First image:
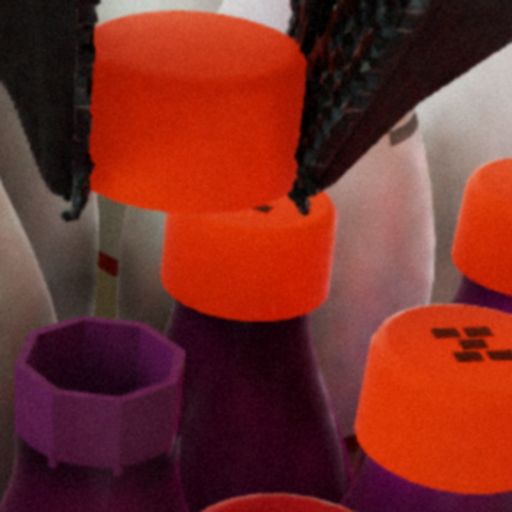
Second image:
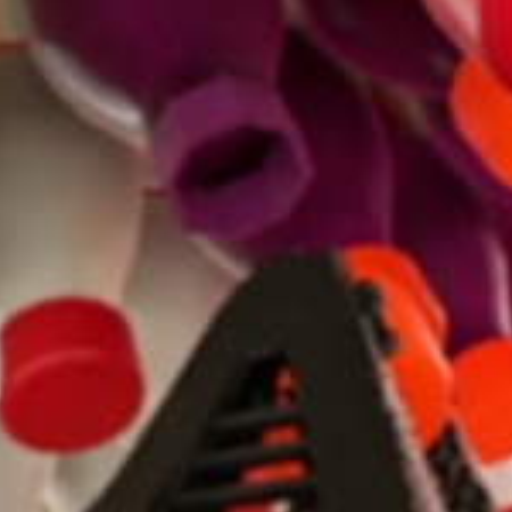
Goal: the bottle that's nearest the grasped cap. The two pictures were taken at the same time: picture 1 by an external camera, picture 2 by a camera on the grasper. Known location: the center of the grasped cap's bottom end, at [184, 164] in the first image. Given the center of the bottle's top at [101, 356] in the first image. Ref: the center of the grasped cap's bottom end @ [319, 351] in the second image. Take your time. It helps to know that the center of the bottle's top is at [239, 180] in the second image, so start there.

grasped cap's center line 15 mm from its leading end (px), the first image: [191, 49]
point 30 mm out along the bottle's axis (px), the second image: [301, 310]
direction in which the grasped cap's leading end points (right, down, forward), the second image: [-0.29, -0.72, 0.64]
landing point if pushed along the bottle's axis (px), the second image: [259, 223]
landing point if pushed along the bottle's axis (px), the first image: [170, 364]
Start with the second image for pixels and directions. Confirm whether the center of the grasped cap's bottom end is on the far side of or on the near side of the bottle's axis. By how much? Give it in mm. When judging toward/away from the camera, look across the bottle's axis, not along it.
far side, 10.1 mm
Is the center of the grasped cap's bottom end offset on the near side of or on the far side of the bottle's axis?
far side
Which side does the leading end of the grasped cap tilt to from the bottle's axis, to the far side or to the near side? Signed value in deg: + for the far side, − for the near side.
1
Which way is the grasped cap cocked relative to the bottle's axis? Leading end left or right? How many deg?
0°
